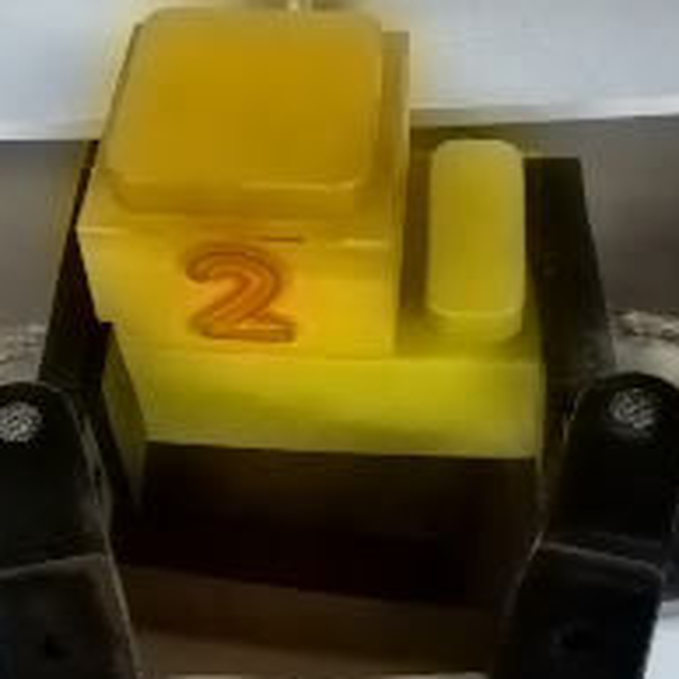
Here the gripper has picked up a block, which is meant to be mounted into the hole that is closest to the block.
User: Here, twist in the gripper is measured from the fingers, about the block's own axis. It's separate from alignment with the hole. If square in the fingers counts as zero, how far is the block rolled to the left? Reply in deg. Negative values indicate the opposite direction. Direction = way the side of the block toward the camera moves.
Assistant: 4
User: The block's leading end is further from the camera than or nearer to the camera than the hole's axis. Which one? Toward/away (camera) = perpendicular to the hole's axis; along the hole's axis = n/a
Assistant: Further
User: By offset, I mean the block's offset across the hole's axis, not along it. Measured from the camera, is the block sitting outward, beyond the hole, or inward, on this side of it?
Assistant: Outward
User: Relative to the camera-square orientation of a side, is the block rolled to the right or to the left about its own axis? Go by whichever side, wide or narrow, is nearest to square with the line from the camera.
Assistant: Left
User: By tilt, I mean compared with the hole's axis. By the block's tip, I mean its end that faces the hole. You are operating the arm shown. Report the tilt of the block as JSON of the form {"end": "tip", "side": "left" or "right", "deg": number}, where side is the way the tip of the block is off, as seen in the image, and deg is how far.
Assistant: {"end": "tip", "side": "right", "deg": 12}
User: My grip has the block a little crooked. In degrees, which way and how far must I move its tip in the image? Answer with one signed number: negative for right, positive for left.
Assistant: 12°
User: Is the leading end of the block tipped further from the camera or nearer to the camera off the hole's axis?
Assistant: Further
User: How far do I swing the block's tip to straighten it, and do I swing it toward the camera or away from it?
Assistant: 15°, toward the camera
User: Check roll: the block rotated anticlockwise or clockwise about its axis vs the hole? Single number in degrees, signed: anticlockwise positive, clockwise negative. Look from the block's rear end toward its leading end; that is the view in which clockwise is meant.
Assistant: -4
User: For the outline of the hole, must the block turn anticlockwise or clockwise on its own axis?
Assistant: Anticlockwise
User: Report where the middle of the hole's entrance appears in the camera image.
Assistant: (319, 487)
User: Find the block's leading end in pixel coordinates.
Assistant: (339, 346)
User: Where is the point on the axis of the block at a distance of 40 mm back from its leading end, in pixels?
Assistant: (325, 113)
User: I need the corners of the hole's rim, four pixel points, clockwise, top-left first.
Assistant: (130, 365), (499, 419), (528, 613), (104, 561)
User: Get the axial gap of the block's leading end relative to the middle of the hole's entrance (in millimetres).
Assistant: 15.0 mm
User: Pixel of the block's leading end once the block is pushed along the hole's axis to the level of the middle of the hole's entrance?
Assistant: (315, 431)
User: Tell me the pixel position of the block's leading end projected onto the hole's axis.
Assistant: (345, 402)
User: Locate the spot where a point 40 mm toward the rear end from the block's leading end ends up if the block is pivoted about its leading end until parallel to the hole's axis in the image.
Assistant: (418, 72)
